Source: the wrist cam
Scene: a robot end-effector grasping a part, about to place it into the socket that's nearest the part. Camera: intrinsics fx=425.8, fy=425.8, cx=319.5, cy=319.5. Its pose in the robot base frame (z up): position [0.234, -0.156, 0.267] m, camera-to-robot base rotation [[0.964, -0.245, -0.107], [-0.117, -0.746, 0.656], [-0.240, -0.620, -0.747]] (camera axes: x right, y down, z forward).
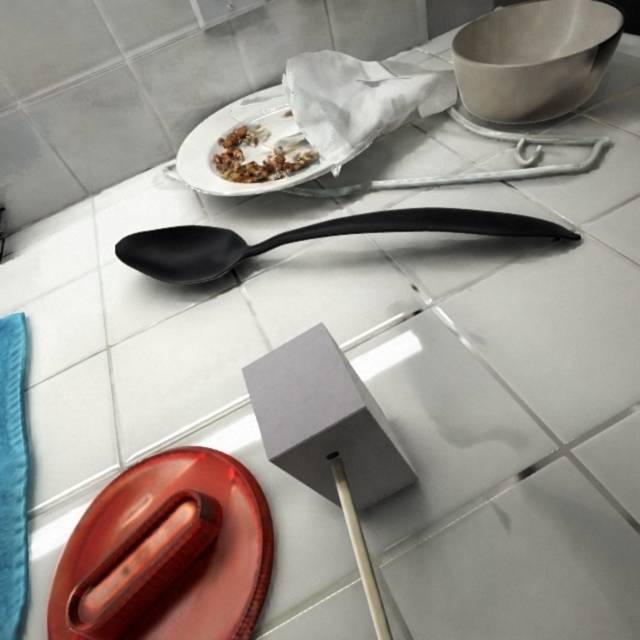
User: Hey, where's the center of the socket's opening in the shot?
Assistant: [332, 455]
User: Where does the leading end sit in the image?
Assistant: [335, 461]
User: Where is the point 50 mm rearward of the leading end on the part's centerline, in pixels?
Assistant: [381, 625]
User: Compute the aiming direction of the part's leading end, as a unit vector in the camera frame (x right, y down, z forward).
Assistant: [-0.23, -0.70, 0.68]
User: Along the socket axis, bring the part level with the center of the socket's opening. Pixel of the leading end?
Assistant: [332, 452]
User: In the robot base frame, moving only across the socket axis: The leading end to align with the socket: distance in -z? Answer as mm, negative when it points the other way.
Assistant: 2.7
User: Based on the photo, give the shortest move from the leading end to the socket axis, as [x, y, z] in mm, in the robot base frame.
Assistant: [-0.5, -0.1, -2.7]
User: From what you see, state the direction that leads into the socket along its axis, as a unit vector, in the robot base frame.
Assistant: [-0.24, 0.97, 0.00]
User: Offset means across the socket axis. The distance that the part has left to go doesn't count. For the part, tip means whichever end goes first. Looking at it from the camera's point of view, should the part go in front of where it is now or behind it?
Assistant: behind
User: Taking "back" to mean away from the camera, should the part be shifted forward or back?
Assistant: back
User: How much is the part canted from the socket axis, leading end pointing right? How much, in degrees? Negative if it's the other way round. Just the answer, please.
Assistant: 7
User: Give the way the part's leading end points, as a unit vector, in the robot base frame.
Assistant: [-0.12, 0.99, -0.01]
